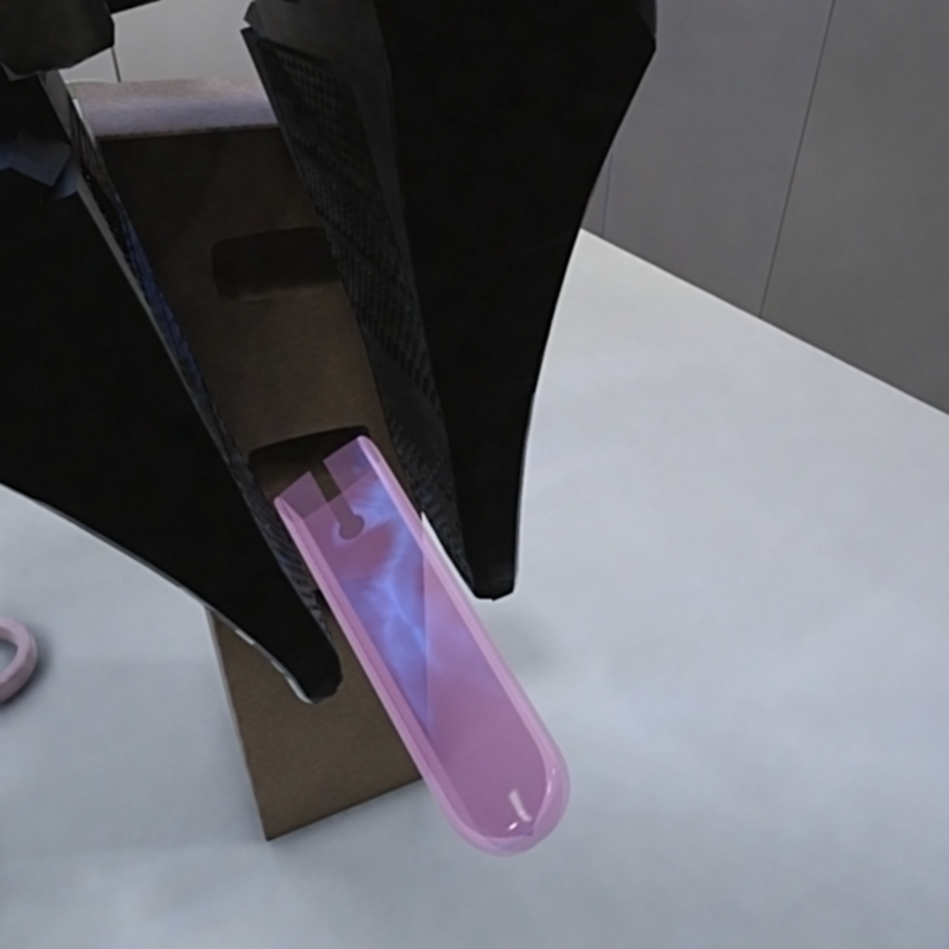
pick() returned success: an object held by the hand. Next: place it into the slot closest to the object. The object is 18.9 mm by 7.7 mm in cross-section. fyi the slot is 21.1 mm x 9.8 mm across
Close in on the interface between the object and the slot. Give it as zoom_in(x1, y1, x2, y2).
zoom_in(60, 300, 540, 780)
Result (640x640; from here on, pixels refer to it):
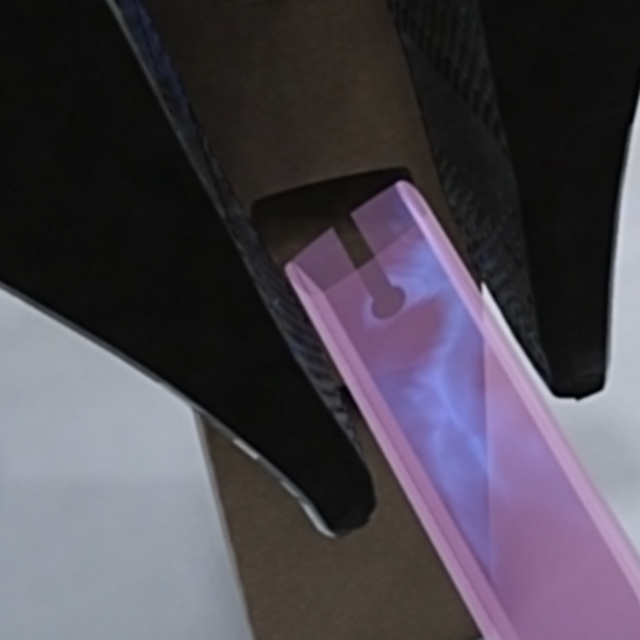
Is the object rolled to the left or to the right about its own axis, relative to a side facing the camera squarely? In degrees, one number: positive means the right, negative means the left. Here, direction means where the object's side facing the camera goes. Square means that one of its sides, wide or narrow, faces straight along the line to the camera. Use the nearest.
-10
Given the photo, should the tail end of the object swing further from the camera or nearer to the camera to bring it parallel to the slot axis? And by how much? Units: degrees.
1° nearer
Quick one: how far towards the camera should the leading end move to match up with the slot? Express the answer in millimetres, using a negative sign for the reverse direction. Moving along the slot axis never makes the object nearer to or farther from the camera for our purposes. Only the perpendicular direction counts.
2
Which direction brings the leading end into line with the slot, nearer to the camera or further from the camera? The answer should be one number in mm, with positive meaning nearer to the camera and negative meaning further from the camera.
2
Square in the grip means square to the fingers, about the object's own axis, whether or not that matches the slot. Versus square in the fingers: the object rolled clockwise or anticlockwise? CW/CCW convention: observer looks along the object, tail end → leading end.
Anticlockwise
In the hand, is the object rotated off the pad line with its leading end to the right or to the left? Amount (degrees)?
1° left
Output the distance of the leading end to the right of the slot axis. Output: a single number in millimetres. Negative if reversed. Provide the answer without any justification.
1
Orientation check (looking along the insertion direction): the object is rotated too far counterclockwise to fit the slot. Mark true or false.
True
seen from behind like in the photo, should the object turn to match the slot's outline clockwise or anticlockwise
clockwise
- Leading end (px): (358, 239)
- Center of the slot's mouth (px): (335, 211)
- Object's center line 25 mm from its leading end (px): (429, 364)
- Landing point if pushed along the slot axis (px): (346, 218)
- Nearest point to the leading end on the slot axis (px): (347, 232)
